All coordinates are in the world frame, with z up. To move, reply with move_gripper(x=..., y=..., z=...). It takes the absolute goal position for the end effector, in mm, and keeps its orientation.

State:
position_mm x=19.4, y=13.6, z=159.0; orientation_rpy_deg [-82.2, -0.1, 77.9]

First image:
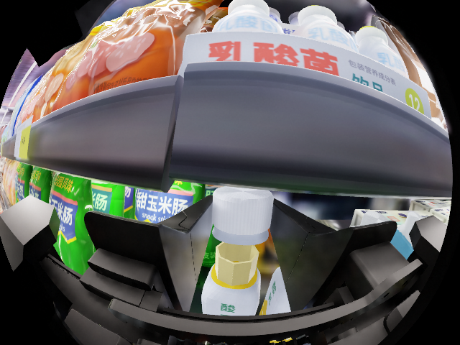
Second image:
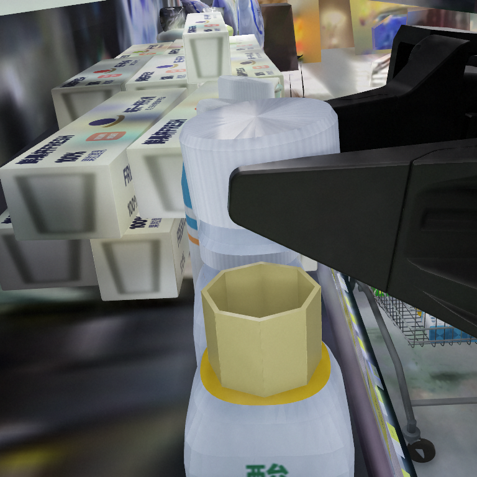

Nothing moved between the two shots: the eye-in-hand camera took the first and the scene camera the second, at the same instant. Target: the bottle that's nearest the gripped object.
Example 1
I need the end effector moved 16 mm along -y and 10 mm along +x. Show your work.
Now at x=19.4, y=13.6, z=159.0
Move by x=10.0, y=-16.0, z=0.0
x: 19.4 + 10.0 = 29.4
y: 13.6 - 16.0 = -2.4
z: 159.0 + 0.0 = 159.0
Final answer: move_gripper(x=29.4, y=-2.4, z=159.0)
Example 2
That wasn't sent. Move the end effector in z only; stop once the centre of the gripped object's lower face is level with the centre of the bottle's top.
move_gripper(x=19.4, y=13.6, z=140.2)
